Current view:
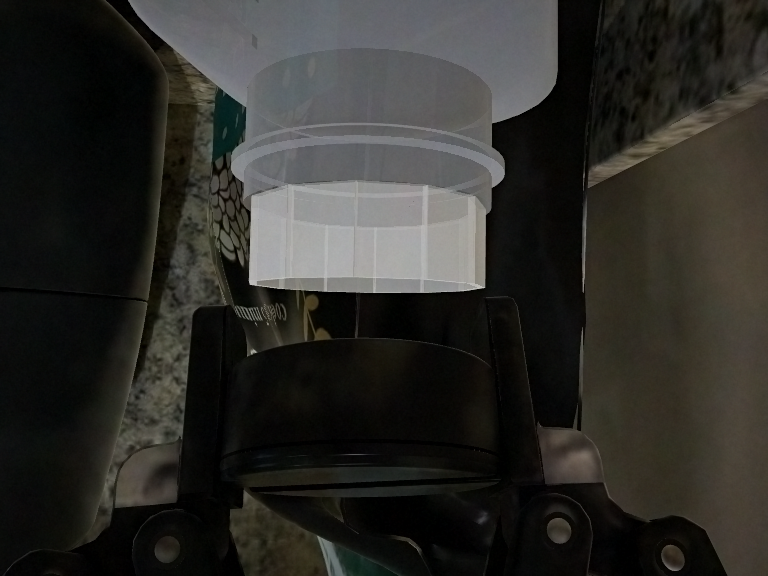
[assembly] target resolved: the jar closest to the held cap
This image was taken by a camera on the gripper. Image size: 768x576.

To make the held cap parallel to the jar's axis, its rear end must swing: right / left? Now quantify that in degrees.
left, 1 degree
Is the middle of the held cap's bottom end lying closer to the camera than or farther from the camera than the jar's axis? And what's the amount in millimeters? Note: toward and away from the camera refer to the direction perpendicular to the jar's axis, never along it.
Hard to tell from this view: probably between 8.0 mm closer and 6.0 mm farther. I'd look again from closer, or from another side.
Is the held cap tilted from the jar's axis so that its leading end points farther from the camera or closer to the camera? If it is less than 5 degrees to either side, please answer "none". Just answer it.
farther
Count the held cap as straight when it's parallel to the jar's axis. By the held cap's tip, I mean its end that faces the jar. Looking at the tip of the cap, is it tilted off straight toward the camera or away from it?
Away
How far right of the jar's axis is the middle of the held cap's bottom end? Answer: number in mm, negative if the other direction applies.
-0.4
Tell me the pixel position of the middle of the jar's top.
(366,286)
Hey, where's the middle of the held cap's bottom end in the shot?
(362,379)
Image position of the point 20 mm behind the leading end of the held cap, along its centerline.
(362,482)
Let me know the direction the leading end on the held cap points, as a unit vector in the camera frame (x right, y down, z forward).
[-0.01, -0.91, 0.41]
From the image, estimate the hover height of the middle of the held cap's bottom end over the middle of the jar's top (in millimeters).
18.9 mm
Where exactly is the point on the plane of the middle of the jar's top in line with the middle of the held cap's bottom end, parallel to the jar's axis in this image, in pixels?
(364,287)
